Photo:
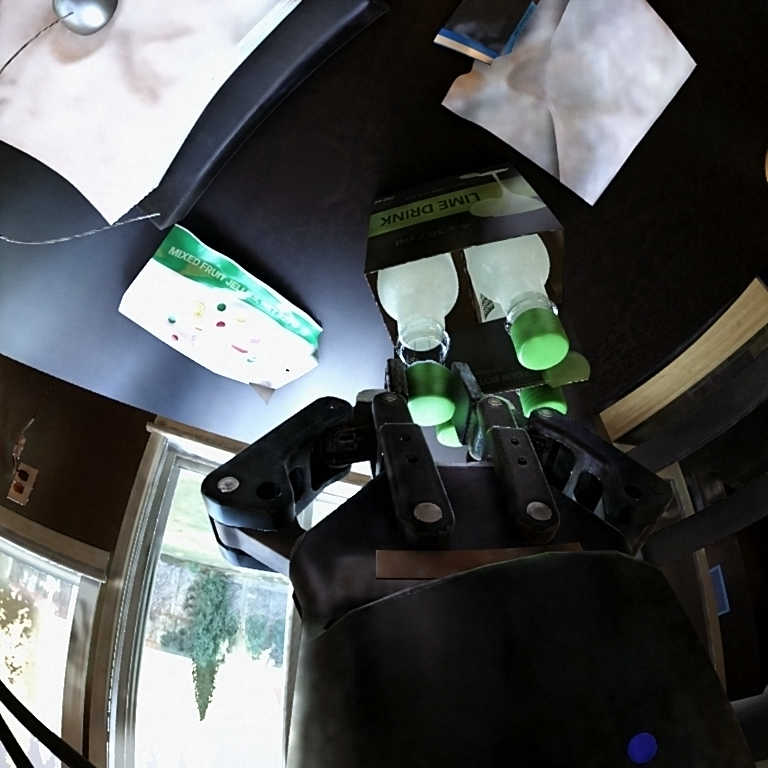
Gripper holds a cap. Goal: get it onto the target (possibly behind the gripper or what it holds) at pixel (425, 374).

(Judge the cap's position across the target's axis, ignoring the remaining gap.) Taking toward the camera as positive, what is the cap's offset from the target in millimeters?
2.5 mm
